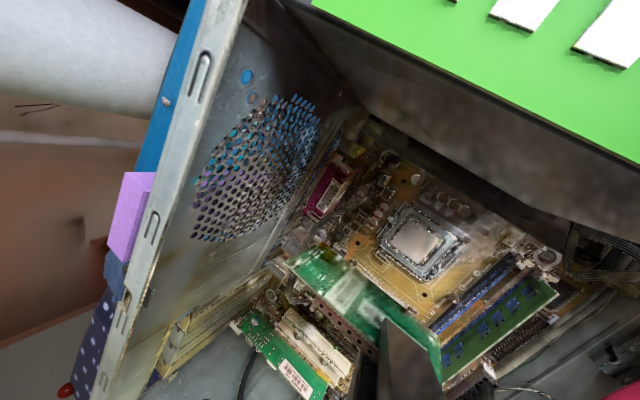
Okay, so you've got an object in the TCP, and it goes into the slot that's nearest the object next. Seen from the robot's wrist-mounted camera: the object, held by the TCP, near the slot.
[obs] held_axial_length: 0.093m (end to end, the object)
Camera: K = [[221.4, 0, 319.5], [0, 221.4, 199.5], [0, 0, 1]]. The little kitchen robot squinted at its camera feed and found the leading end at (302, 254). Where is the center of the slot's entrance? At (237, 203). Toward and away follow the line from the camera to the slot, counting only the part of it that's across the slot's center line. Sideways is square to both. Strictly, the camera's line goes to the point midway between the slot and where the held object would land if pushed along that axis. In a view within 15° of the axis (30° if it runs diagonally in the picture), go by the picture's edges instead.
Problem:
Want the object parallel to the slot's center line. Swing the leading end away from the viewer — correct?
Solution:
no
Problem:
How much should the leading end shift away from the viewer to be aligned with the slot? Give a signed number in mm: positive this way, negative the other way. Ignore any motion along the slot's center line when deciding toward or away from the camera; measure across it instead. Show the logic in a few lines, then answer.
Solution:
Leading end at (302, 254), slot at (237, 203)
Gap along the axis ≈ 61.7 mm
Pushed straight in, it lands at (238, 199)
Its miss has a component of 1.3 px toward the viewer
Scale that way ≈ 0.72 px/mm
Offset = 1.3 / 0.72 = 1.8 mm
Answer: 1.8
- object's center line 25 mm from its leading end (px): (332, 280)
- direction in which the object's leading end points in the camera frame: [-0.76, -0.56, 0.33]
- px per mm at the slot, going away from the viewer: 0.7
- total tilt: 4 deg
